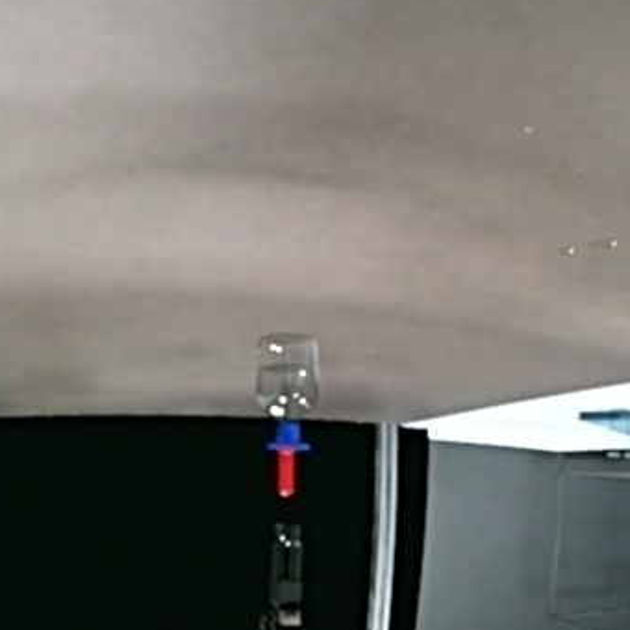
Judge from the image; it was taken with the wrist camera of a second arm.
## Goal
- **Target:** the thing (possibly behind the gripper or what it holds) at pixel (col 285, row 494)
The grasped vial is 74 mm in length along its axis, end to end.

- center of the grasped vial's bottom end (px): (288, 524)
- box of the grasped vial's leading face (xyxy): [275, 523, 300, 525]
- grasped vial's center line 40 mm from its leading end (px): (286, 567)
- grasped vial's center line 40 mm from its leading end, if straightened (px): (286, 567)
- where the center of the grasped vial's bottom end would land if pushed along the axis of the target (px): (288, 495)
